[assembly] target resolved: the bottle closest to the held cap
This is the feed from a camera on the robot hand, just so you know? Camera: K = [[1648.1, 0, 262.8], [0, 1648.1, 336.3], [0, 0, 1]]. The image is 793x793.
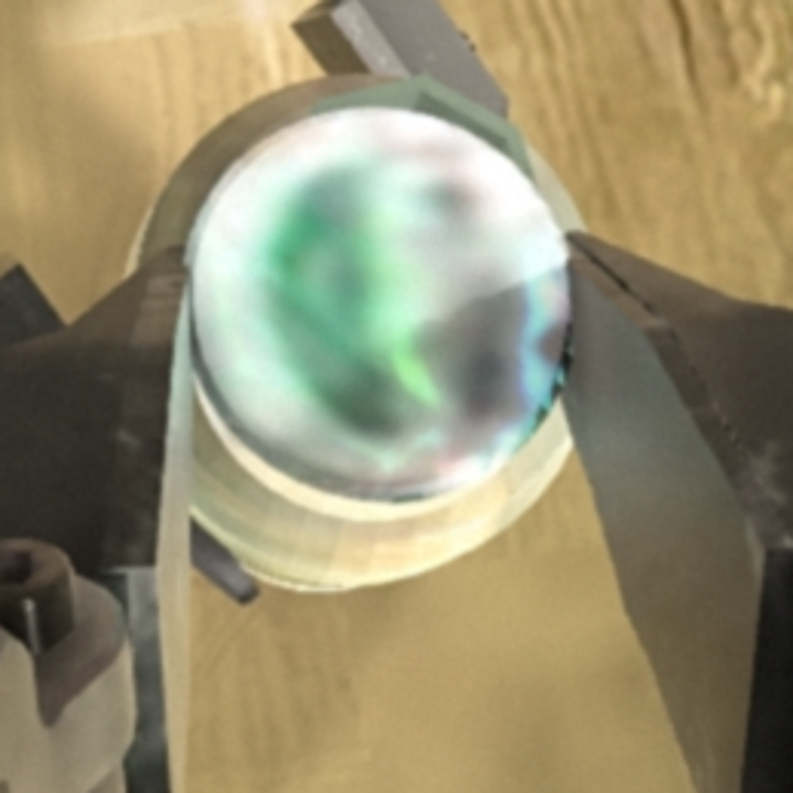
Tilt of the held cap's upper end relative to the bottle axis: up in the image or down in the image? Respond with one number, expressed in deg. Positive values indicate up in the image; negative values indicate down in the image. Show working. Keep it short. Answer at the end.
Lower end at (368, 338)
10 mm back along its center line: (377, 311)
If it were straight, that would be at (380, 318)
The difference has a component of 6.8 px up in the image
At about 12.75 px/mm, that's 6.8 / 12.75 = 0.5 mm
Its upper end leans asin(0.5 / 10) = 3° that way, so its lower end points down in the image
Final answer: +3
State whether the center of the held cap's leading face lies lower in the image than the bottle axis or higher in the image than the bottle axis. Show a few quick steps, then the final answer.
Lower end at (368, 338), bottle at (406, 212)
Gap along the axis ≈ 4.0 mm
Pushed straight on, it lands at (364, 345)
Its miss has a component of 132.7 px down in the image
Scale that way ≈ 11.38 px/mm
Offset = 132.7 / 11.38 = 11.7 mm
Final answer: Lower
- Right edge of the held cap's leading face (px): (552, 337)
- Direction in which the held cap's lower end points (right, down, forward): [0.00, 0.21, 0.98]
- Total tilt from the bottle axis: 3°
